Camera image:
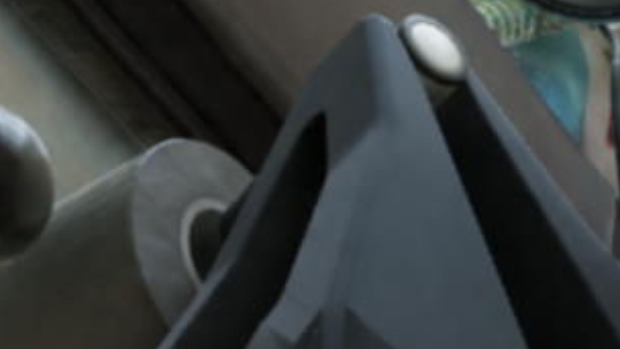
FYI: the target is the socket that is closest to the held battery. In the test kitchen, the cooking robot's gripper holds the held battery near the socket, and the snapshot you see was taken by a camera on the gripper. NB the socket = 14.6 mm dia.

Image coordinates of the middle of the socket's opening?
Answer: (226, 259)

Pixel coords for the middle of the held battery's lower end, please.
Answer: (244, 244)

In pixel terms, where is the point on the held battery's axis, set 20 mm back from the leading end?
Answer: (325, 161)

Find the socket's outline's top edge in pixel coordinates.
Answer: (202, 210)

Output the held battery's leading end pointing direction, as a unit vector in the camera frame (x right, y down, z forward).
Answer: [-0.57, 0.64, 0.51]

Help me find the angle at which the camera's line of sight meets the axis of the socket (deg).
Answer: 55

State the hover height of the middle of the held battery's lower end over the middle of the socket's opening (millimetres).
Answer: 1.1

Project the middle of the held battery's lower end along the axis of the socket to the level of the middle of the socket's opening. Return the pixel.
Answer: (237, 247)

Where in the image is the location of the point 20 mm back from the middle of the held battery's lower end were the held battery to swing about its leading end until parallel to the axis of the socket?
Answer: (357, 185)

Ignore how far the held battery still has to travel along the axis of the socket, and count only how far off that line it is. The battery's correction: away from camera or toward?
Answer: Toward the camera.

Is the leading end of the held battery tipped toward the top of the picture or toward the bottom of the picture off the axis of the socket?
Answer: down

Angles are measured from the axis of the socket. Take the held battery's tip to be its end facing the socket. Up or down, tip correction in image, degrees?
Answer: Up 14°

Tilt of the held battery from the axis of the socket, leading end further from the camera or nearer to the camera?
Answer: further

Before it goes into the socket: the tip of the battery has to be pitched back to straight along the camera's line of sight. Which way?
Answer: Toward the lens
